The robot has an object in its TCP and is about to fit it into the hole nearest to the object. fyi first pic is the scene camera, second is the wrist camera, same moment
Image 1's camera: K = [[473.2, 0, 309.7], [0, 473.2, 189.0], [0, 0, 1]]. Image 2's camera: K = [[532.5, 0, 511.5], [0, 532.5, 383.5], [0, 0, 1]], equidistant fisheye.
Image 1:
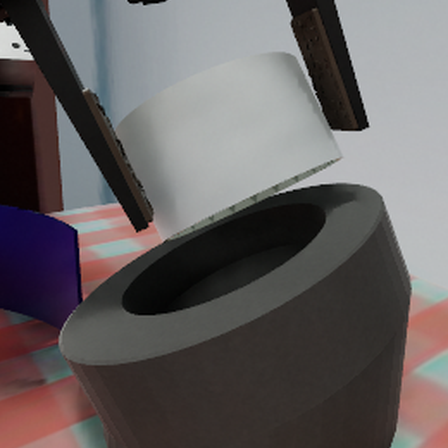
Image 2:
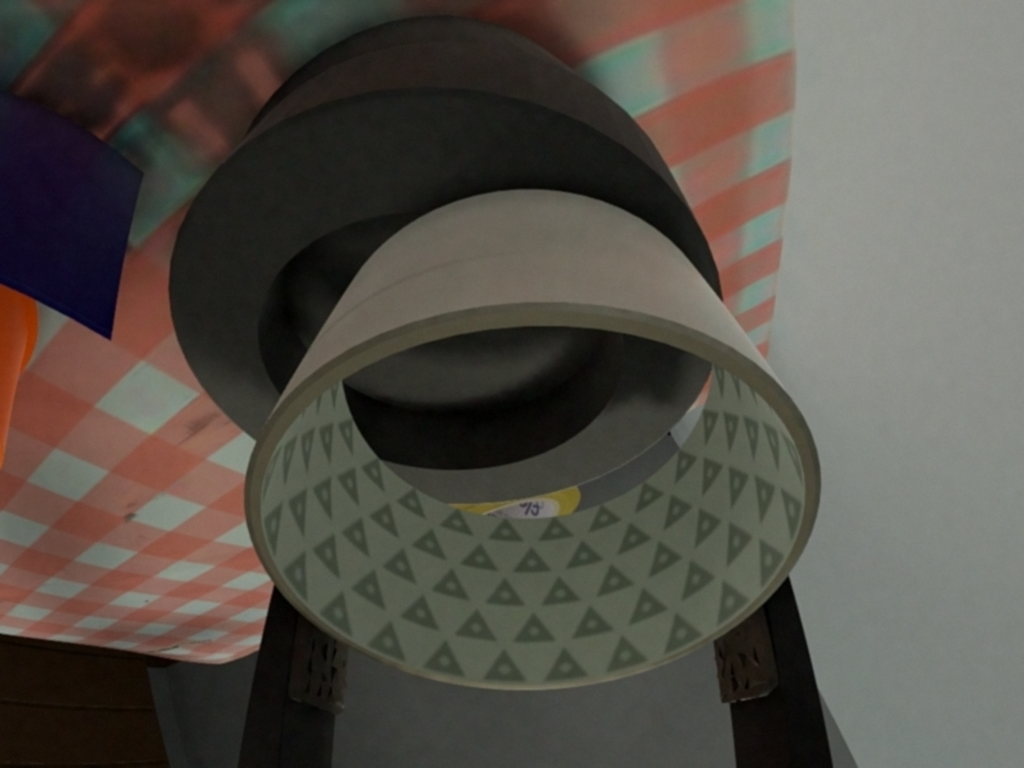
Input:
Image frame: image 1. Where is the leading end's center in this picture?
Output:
(255, 199)

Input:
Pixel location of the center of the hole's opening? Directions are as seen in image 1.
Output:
(225, 250)

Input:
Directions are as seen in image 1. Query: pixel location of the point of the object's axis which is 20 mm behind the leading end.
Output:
(235, 155)

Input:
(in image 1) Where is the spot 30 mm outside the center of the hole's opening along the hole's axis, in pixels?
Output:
(194, 181)

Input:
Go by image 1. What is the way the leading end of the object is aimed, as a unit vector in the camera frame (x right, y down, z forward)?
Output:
[0.43, 0.90, -0.01]

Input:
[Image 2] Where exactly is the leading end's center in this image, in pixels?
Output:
(528, 391)

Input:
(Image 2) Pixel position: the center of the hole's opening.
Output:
(437, 373)

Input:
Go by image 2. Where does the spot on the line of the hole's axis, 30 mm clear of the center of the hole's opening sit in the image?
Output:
(426, 489)

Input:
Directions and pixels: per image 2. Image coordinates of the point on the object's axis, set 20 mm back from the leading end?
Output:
(531, 458)

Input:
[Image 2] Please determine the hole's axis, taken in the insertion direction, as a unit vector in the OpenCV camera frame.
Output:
[-0.01, -0.76, 0.65]

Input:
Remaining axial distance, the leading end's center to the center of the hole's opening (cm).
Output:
1.20 cm

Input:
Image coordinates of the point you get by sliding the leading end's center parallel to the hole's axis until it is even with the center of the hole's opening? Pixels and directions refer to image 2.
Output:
(526, 347)

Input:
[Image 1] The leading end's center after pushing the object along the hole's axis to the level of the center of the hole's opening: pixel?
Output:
(266, 225)

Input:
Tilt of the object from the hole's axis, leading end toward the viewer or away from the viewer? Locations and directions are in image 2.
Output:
away

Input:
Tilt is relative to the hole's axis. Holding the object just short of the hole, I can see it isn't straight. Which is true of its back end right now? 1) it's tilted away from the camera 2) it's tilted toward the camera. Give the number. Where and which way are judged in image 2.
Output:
2

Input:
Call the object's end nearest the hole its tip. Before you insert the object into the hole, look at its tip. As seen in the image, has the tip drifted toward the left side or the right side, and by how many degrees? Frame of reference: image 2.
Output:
The right side, 2 degrees

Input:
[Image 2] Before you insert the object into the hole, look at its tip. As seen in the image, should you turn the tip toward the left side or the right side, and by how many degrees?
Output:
The left side, 2 degrees

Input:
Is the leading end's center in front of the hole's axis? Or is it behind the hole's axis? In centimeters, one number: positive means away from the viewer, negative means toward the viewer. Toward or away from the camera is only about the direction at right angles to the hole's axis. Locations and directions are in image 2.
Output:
-0.92

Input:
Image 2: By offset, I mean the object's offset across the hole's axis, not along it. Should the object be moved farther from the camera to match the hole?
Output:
Yes

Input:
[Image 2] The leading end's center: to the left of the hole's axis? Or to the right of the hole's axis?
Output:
right

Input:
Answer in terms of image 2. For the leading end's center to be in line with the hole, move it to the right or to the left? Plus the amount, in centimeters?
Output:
1.93 cm left
